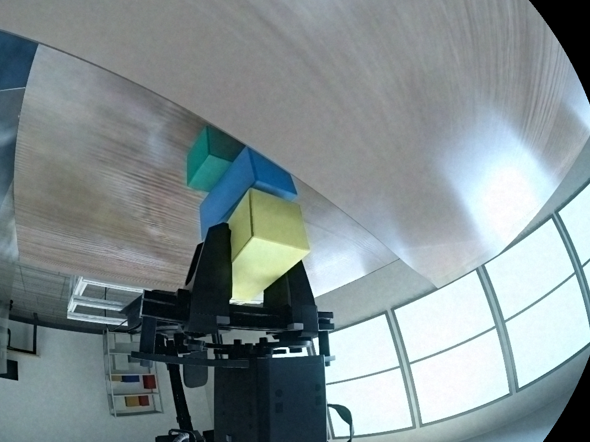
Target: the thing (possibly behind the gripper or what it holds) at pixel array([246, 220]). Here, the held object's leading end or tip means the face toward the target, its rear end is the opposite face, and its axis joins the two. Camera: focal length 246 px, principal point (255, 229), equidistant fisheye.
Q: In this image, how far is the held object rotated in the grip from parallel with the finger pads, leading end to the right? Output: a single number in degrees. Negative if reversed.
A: 1
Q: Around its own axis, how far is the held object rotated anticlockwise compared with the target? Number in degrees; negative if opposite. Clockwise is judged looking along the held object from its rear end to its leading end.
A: 8
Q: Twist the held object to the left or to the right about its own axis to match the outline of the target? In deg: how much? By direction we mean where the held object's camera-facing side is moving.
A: right, 8°
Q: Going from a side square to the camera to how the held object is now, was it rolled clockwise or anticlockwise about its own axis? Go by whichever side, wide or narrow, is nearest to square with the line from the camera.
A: clockwise
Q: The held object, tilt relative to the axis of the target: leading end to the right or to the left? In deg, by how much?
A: right, 7°
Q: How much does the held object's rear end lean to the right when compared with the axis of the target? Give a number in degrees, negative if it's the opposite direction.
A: -7
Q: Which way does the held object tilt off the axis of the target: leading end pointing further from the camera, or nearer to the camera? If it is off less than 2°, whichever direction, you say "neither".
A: further
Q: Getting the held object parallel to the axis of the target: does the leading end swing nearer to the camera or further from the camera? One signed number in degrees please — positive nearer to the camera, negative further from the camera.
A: 8
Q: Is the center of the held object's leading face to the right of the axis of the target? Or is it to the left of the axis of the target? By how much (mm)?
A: 0 mm
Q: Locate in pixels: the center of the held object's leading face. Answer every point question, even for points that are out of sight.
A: (247, 231)
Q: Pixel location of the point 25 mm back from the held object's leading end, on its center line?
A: (249, 271)
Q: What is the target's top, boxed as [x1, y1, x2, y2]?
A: [200, 179, 299, 247]
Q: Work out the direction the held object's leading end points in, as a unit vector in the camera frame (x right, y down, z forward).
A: [-0.06, -0.79, 0.62]
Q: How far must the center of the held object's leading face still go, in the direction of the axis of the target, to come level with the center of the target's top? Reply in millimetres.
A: 8 mm
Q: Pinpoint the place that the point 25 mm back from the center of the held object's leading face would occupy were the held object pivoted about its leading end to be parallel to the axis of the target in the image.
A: (256, 273)
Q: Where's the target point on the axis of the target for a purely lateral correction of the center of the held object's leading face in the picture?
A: (248, 231)
